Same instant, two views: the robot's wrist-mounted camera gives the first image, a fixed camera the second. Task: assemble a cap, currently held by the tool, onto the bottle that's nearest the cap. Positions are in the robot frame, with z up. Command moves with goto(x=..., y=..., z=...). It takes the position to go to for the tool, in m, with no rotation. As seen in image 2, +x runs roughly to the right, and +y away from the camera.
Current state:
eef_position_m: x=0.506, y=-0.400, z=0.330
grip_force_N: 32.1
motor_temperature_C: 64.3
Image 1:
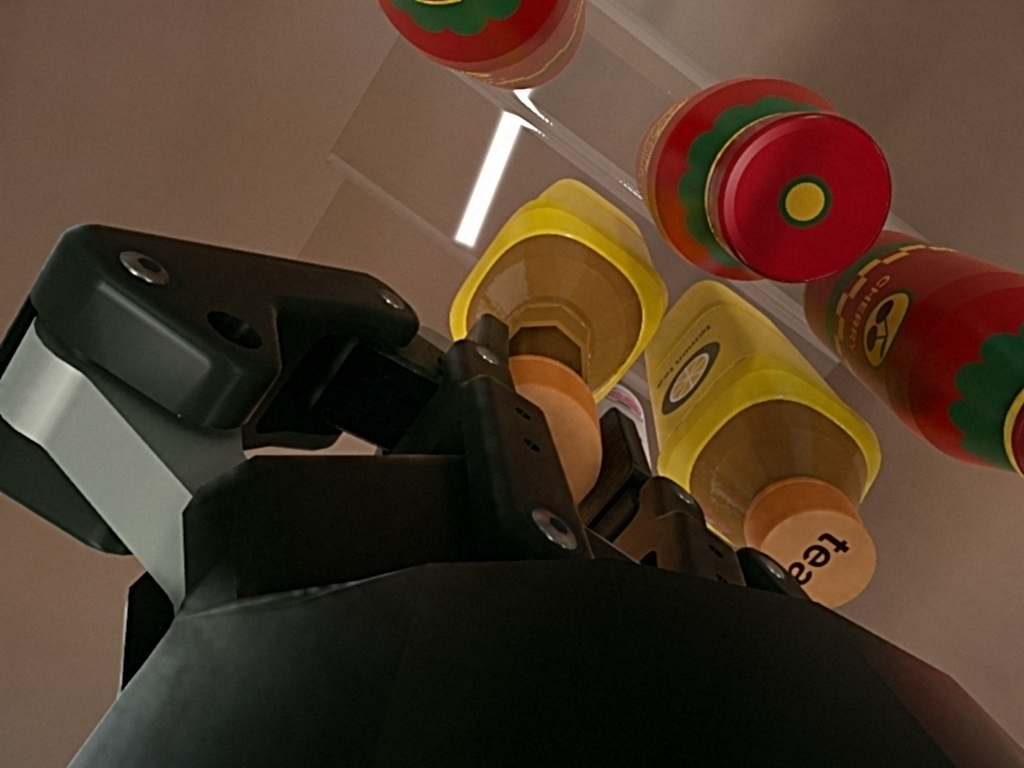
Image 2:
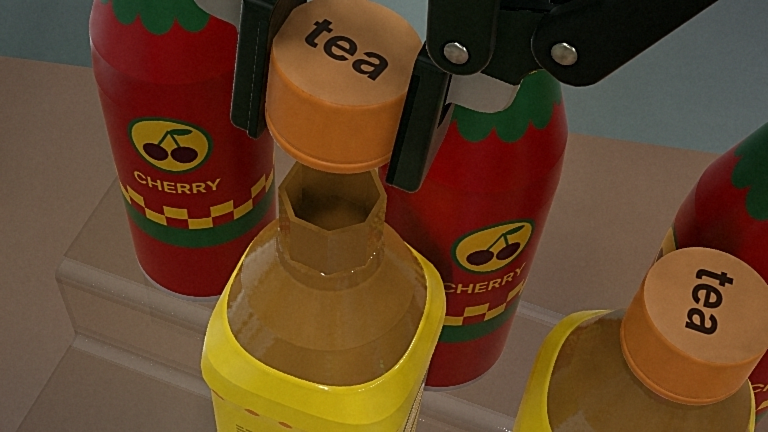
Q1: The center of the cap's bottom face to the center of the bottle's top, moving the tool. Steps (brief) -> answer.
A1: Now at x=0.506, y=-0.400, z=0.330
Move by x=0.000, y=0.004, z=-0.031
x: 0.506 + 0.000 = 0.506
y: -0.400 + 0.004 = -0.396
z: 0.330 - 0.031 = 0.299
Answer: goto(x=0.506, y=-0.396, z=0.299)
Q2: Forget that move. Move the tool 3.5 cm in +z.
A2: goto(x=0.506, y=-0.400, z=0.365)
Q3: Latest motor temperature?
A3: 64.3 C
